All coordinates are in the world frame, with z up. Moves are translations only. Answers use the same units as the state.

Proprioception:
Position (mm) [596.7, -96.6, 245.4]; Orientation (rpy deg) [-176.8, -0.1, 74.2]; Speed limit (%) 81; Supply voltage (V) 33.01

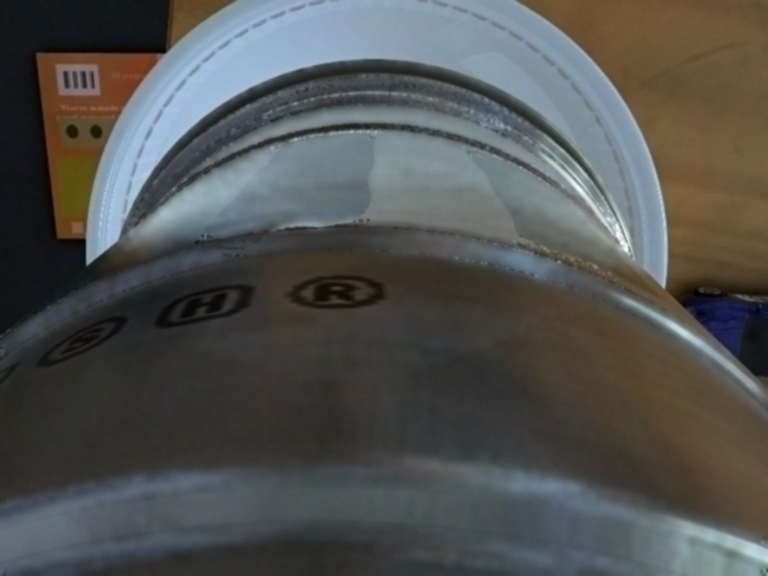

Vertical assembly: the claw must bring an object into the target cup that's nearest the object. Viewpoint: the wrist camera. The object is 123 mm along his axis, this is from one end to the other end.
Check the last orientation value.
[-176.8, -0.1, 74.2]
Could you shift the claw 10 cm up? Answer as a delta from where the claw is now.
[0.0, 0.0, 100.0]
